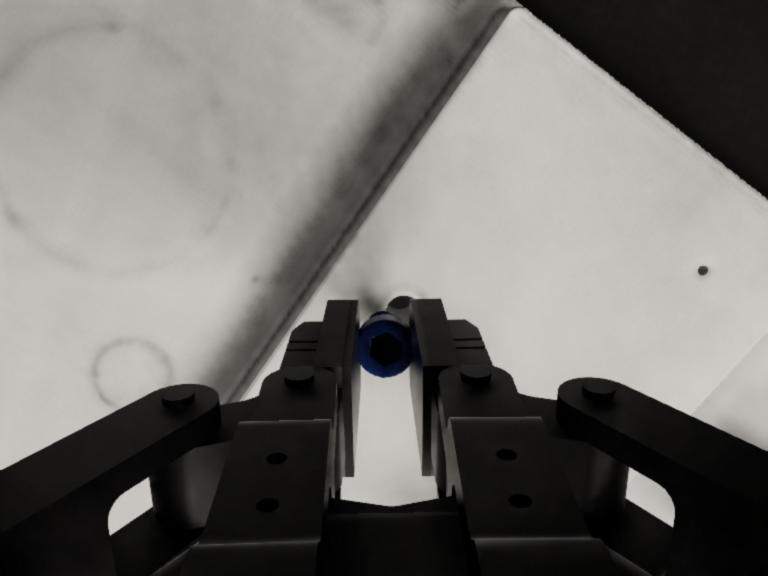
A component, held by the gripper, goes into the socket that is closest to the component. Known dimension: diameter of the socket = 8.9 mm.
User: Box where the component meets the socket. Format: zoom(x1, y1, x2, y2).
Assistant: zoom(320, 270, 470, 420)
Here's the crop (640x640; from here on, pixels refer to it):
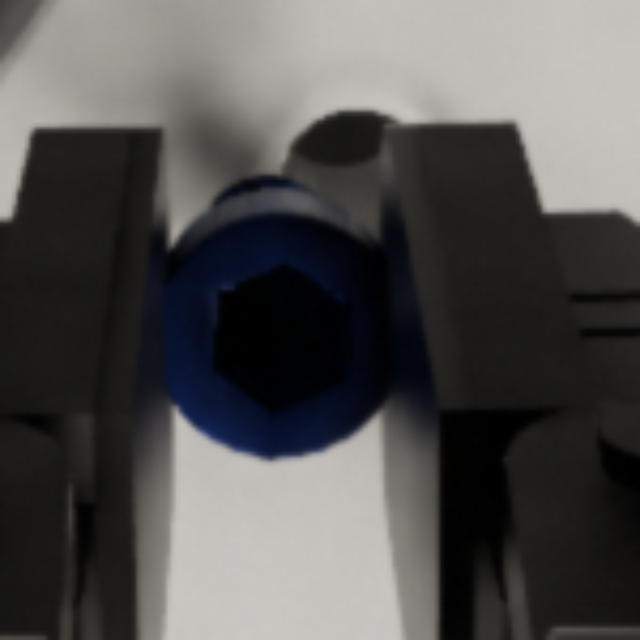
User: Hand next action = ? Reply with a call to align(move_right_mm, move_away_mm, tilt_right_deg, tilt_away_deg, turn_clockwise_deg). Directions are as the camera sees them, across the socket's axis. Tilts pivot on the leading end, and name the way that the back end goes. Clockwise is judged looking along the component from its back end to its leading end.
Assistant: align(5.8, -1.3, -1, 12, 0)
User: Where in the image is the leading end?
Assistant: (267, 241)
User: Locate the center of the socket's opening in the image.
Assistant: (355, 181)
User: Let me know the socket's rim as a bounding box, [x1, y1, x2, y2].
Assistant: [281, 111, 429, 250]
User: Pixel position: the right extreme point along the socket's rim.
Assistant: (429, 169)
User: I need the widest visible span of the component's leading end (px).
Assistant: 138 px
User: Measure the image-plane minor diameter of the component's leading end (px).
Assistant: 134 px
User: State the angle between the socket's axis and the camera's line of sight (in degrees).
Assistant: 22°
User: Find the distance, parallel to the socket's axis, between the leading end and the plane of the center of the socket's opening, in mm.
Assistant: 4.1 mm
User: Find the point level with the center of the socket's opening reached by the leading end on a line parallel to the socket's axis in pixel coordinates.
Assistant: (264, 216)
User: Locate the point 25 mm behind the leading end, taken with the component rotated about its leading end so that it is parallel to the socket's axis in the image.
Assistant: (289, 425)
